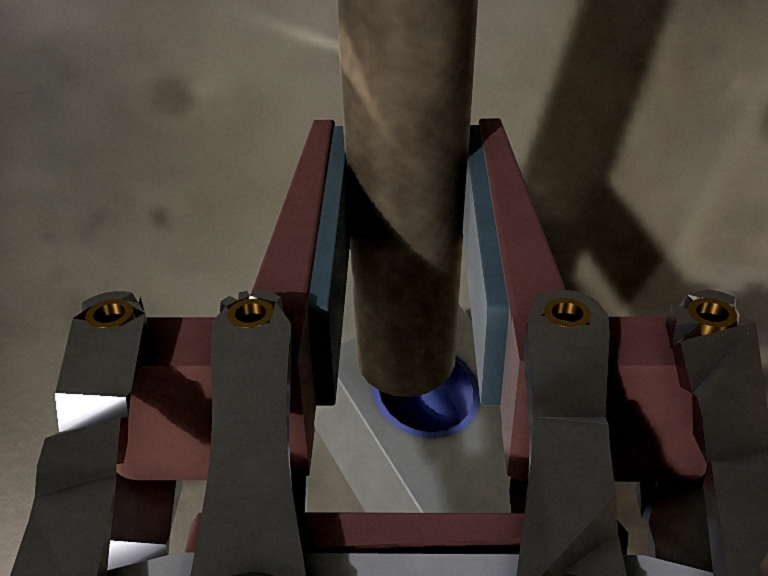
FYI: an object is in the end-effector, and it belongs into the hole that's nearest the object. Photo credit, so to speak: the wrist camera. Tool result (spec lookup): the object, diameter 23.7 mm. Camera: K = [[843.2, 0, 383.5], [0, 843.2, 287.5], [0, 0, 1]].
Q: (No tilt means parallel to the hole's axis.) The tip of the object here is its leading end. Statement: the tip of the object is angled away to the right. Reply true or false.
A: true

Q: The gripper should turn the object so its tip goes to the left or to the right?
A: So the tip goes to the left.

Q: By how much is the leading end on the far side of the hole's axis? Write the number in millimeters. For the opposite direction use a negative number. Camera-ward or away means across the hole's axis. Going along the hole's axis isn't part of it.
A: -6

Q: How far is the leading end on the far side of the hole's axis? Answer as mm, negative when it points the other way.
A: -6

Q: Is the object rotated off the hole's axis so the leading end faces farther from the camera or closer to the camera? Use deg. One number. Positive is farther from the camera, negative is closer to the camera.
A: -1

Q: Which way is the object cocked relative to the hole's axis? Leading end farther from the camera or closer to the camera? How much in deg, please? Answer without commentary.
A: Closer, 1°

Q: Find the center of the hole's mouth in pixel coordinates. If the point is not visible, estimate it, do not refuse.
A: [426, 388]

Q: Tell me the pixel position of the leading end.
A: [406, 361]

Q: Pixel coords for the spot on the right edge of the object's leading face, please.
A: [452, 372]

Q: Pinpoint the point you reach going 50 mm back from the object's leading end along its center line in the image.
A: [406, 210]

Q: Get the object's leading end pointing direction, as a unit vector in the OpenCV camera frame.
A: [0.02, 0.67, 0.74]

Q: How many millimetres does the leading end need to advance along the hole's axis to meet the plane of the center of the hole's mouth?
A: 18 mm

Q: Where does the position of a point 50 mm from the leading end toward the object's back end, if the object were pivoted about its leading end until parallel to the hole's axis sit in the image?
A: [449, 223]

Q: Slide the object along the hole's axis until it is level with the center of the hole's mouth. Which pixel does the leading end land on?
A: [394, 398]

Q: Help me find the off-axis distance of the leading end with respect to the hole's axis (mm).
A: 9 mm
